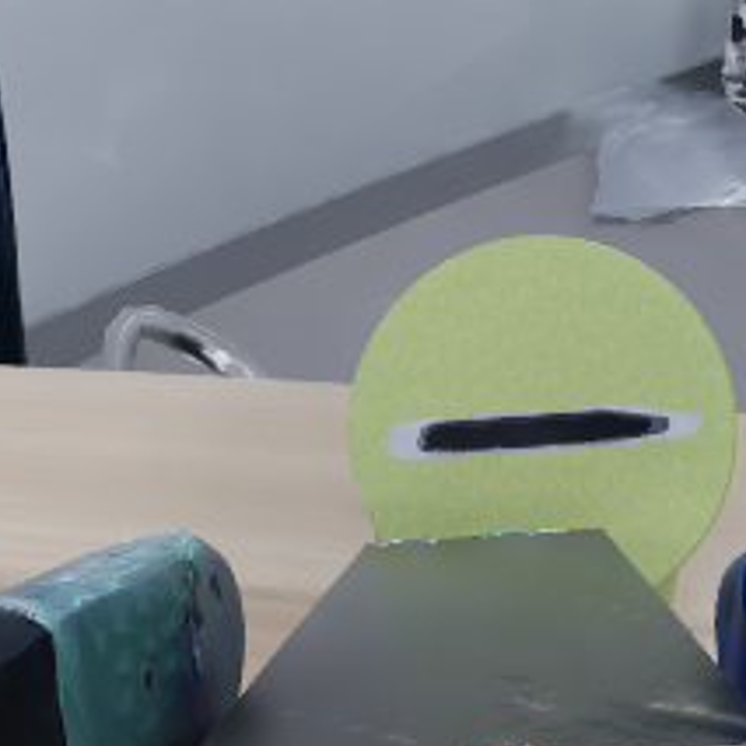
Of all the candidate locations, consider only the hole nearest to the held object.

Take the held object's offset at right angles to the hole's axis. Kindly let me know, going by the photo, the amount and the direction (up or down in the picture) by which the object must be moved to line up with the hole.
Up, 19.5 mm
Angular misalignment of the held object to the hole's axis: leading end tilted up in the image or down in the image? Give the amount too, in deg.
1° up
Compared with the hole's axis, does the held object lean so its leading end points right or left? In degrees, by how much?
1° left
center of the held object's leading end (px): (483, 537)
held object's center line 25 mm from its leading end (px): (486, 552)
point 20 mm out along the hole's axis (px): (548, 430)
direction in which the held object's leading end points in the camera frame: [-0.09, -0.10, 0.99]
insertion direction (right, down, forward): [-0.07, -0.09, 0.99]
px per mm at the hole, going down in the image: 5.1
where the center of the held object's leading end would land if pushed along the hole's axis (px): (483, 529)
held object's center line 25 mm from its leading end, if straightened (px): (482, 550)
